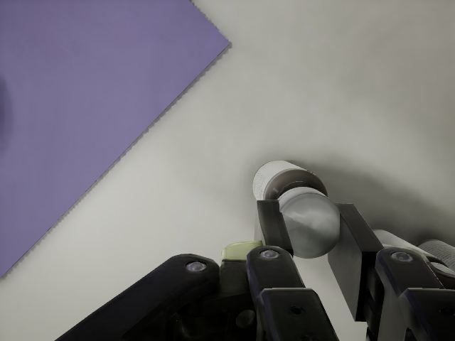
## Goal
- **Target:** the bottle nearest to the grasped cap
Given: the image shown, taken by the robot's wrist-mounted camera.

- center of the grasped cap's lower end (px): x=302, y=218
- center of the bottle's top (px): x=301, y=205
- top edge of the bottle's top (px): x=301, y=182
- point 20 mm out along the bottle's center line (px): x=312, y=214
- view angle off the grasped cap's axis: 14.9°
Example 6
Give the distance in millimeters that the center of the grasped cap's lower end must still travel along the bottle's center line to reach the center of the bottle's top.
Hard to tell when looking along the axis: roughly 0 to 17 mm. A look from the side would settle it.
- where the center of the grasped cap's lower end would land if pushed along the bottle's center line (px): x=298, y=214
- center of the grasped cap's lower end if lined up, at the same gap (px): x=304, y=208
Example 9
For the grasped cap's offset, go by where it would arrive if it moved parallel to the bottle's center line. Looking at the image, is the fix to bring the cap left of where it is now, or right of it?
The fix is to bring it right.
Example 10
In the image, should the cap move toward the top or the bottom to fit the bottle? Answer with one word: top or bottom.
top
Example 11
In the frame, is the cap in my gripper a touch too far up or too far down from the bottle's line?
down
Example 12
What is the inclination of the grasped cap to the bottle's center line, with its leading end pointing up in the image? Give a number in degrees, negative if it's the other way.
+1.4
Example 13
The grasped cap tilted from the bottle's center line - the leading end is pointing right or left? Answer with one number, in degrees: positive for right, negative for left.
-0.4
